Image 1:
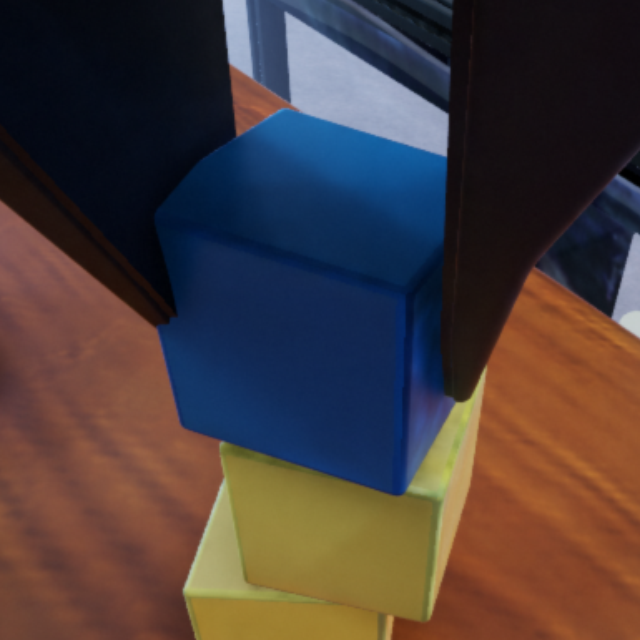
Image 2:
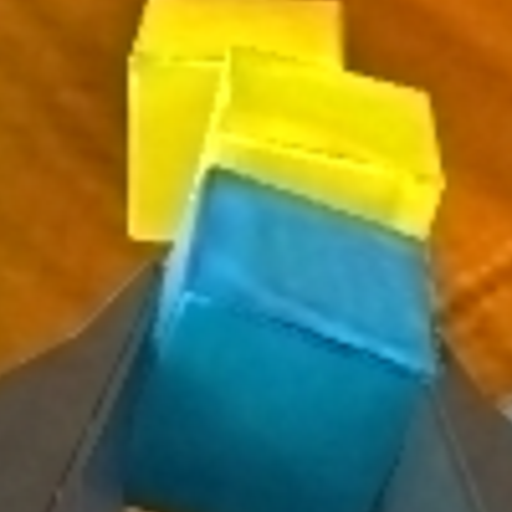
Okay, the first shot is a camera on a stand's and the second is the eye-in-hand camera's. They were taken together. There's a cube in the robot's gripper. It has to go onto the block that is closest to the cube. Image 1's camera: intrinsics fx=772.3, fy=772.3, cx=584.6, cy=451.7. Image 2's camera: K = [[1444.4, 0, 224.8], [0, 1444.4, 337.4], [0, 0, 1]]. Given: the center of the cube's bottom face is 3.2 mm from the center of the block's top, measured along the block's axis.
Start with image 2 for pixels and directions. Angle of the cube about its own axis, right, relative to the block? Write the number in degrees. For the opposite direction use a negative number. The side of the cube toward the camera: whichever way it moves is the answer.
8

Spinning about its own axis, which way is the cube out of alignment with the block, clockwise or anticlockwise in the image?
It's out clockwise.

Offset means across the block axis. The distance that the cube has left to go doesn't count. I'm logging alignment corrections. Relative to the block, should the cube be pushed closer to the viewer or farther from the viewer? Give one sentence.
It should be pushed closer to the viewer.

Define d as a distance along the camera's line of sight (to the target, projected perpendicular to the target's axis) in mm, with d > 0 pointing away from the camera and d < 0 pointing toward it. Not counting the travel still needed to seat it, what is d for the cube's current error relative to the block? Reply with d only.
2.9

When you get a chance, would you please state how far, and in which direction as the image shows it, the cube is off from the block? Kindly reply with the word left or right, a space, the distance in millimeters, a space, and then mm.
left 2.4 mm

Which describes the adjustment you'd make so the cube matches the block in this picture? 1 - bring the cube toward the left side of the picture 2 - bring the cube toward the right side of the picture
2

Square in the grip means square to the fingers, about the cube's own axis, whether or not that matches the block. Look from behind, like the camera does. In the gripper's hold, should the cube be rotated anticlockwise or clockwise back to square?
It should be rotated anticlockwise by 12 degrees.
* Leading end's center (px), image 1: (345,391)
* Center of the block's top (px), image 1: (366,397)
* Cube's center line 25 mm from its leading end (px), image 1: (339,222)
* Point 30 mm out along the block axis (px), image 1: (366,196)
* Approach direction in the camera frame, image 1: [-0.19, 0.71, 0.68]
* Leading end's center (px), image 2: (276,298)
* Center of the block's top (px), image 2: (297,266)
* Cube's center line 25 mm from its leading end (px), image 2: (266,416)
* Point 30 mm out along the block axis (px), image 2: (291,402)
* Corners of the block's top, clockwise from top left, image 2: (209,127), (447,181), (378,391), (160,344)
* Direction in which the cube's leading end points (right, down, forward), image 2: [0.07, -0.54, 0.84]
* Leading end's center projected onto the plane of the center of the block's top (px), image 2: (277,286)
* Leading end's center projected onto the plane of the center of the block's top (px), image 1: (346,409)
